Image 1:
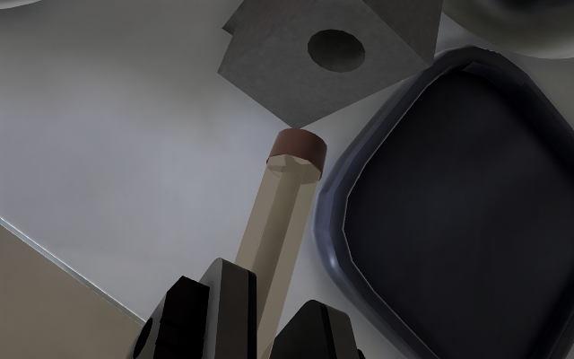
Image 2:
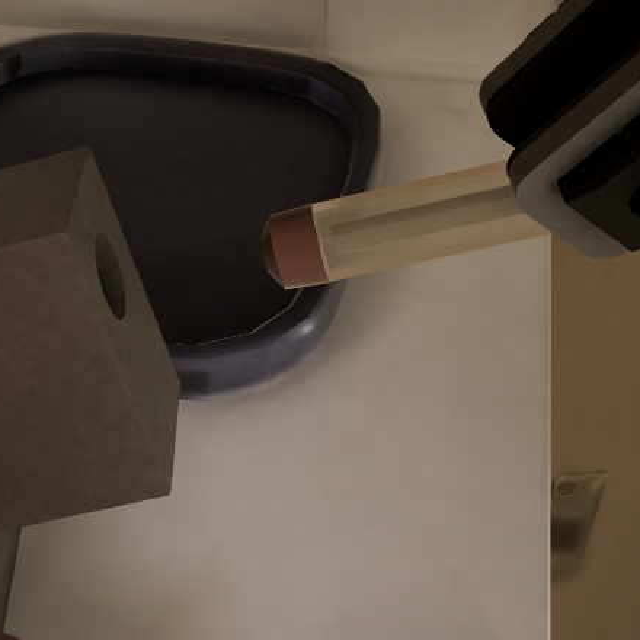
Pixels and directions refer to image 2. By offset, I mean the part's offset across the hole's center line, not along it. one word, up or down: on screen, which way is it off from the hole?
down
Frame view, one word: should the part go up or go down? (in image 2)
up
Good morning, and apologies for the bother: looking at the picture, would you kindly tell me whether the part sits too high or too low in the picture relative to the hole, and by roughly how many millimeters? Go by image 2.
Too low, by 3 mm
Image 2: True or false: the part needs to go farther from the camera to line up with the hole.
False
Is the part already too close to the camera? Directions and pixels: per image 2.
No
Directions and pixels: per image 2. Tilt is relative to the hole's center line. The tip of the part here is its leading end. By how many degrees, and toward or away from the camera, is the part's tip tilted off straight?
2 degrees, toward the camera.
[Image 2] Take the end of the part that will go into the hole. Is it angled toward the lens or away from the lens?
Toward the lens
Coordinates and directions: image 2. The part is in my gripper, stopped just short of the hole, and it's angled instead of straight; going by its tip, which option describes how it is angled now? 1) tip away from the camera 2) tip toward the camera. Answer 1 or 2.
2
